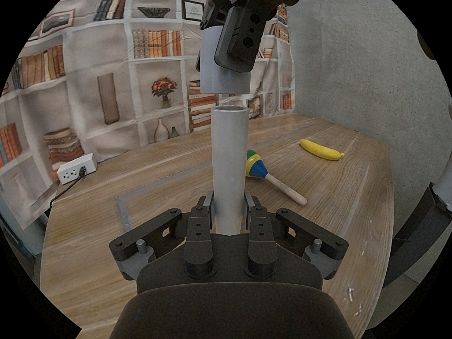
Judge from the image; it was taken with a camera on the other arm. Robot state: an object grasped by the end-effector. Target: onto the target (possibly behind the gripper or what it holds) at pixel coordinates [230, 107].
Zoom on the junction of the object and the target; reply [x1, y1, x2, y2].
[180, 30, 280, 130]
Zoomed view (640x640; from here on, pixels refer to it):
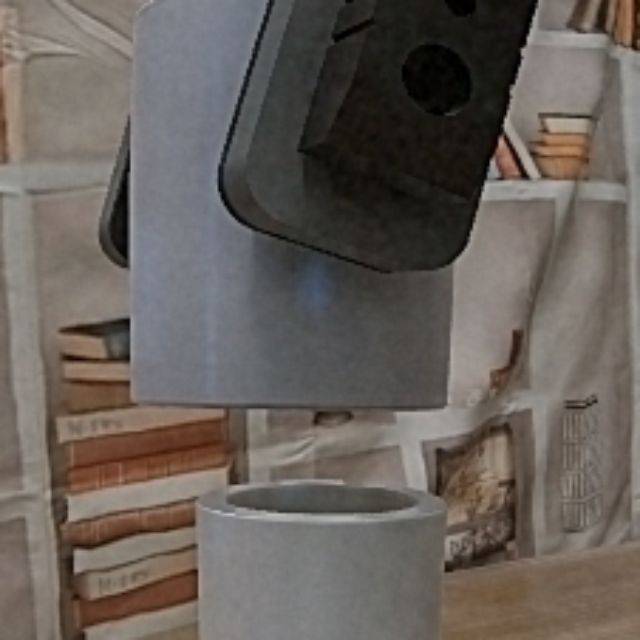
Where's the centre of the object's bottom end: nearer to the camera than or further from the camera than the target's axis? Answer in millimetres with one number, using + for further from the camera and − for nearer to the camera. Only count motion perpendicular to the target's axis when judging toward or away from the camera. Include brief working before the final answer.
Leading end at [289, 401], target at [321, 496]
Gap along the axis ≈ 10.2 mm
Pushed straight on, it lands at [289, 491]
Its miss has a component of 4.8 px further from the camera
Scale that way ≈ 1.44 px/mm
Offset = 4.8 / 1.44 = 3.3 mm
So: 3.3
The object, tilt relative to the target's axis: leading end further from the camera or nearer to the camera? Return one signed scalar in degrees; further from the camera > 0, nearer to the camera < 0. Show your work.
If it were straight, the object would be seen about 86° from end-on
It's seen about 87° from end-on
Its tail end leans 87 - 86 = 1° further from the camera, so its leading end points nearer to the camera
So: -1
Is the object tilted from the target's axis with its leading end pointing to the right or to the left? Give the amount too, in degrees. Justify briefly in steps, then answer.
Leading end at [289, 401]
10 mm back along its center line: [291, 312]
If it were straight, that would be at [288, 312]
The difference has a component of 2.1 px to the right
At about 9.47 px/mm, that's 2.1 / 9.47 = 0.2 mm
Its tail end leans asin(0.2 / 10) = 1° that way, so its leading end points to the left
So: 1 degree left
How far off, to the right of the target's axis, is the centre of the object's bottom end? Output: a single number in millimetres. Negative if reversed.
-3.4
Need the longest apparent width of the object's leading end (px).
316
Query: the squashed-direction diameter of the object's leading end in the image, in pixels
15
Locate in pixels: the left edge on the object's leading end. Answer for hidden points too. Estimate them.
[133, 402]
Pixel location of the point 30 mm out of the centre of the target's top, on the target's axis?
[321, 221]
